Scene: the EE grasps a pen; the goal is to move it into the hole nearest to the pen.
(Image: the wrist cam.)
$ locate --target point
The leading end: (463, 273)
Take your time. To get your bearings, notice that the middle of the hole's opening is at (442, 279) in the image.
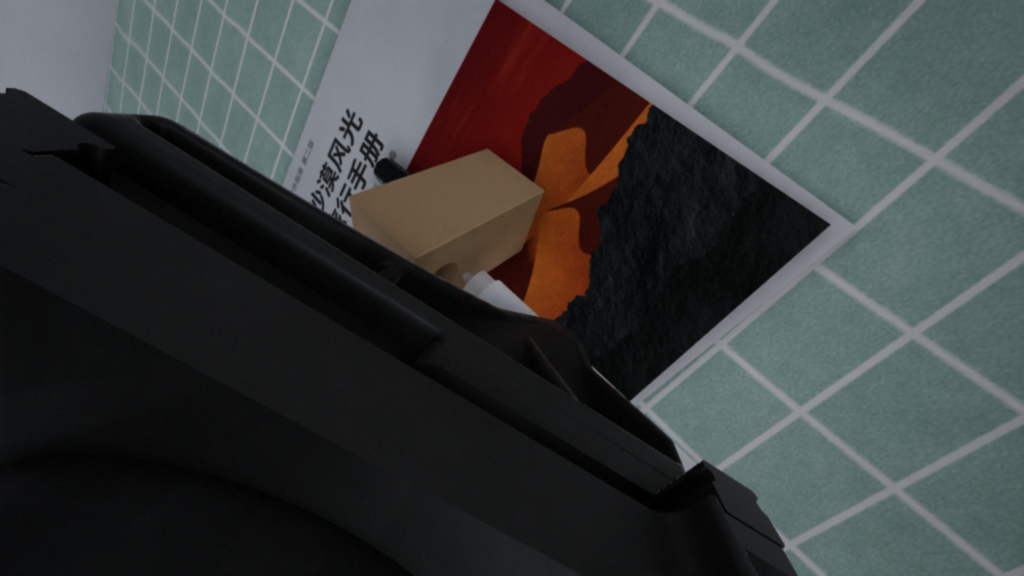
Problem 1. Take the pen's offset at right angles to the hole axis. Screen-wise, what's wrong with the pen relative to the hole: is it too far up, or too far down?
It's too far up on the screen.

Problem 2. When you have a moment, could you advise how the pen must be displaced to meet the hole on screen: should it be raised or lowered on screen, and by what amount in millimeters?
Lowered, 7.6 mm

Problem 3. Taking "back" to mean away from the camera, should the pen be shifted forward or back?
forward

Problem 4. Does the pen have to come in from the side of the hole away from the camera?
Yes

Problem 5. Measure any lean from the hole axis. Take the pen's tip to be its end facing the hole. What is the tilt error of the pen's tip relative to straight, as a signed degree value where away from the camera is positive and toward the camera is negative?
-3.7°

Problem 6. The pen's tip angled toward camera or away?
toward

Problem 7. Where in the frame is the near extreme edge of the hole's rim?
(434, 273)

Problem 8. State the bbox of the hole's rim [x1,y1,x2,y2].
[425, 262, 457, 295]

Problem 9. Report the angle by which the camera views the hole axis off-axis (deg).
64.4°

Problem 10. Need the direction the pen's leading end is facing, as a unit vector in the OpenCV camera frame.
[-0.72, -0.66, 0.22]

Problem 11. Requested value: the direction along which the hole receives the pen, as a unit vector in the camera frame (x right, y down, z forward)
[-0.72, -0.63, 0.28]

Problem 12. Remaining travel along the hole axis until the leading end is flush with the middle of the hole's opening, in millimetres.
3.2 mm

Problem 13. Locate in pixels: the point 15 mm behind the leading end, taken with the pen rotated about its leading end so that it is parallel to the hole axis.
(489, 296)

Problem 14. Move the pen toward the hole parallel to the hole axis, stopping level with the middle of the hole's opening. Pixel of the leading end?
(458, 268)

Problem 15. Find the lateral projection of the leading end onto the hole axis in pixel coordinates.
(447, 284)

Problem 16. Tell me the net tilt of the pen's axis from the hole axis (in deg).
3.9°
